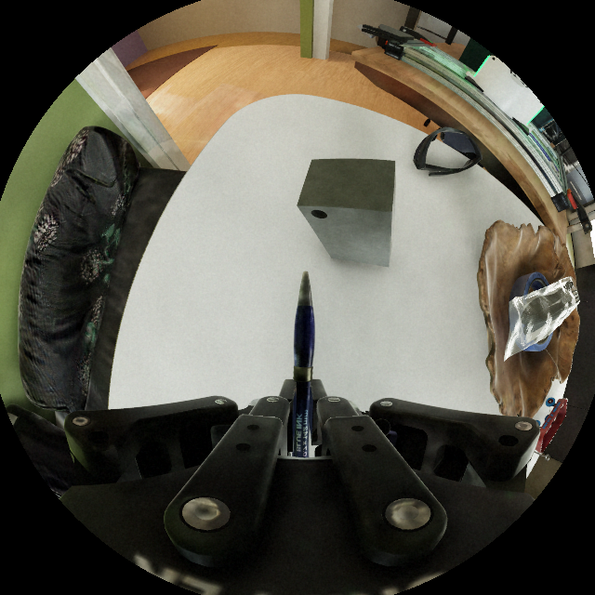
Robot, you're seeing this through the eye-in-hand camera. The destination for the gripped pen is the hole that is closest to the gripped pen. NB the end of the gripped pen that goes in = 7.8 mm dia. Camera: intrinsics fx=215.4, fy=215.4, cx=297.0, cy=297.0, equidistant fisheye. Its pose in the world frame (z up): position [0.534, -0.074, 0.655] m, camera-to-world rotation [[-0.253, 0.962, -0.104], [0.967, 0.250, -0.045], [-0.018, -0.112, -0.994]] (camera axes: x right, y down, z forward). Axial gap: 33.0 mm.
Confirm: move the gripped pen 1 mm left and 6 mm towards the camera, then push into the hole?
Not yet. Swing the gripped pen's back end 13° left, pivoting on its leading end. Then make that move, and push it straight in.
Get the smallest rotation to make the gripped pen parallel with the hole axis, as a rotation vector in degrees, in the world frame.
[0, 0, -13]
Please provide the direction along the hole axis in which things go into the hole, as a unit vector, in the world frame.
[-1.00, 0.00, 0.00]
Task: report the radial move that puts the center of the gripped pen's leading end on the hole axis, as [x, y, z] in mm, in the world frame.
[0.0, -0.5, 6.0]
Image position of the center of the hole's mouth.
(319, 214)
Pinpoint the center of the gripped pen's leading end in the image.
(305, 271)
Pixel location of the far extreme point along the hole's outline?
(318, 217)
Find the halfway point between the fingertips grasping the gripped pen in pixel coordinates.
(302, 396)
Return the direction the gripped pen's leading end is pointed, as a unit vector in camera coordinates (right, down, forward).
[0.02, -0.99, 0.11]
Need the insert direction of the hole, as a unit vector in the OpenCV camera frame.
[0.25, -0.96, 0.10]
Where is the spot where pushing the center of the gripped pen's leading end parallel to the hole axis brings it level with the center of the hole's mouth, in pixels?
(319, 219)
